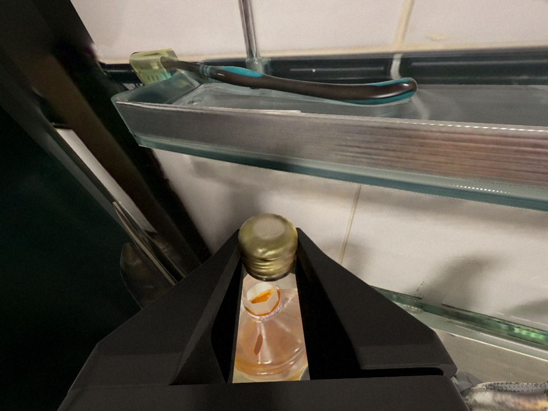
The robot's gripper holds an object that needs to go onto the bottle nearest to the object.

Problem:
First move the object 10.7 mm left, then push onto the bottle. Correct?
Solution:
No. Swing the object's tail end 6° left and 2° away from the camera, pivoting on its lower end. Then make that move, and guide it straight on.
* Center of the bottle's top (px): (258, 286)
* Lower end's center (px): (269, 255)
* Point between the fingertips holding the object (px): (268, 237)
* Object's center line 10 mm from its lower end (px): (269, 244)
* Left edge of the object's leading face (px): (242, 262)
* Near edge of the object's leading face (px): (277, 280)
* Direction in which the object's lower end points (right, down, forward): [-0.01, 0.69, 0.72]
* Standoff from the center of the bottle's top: 29.9 mm
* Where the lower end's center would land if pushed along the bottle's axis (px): (274, 281)
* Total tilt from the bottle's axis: 6°
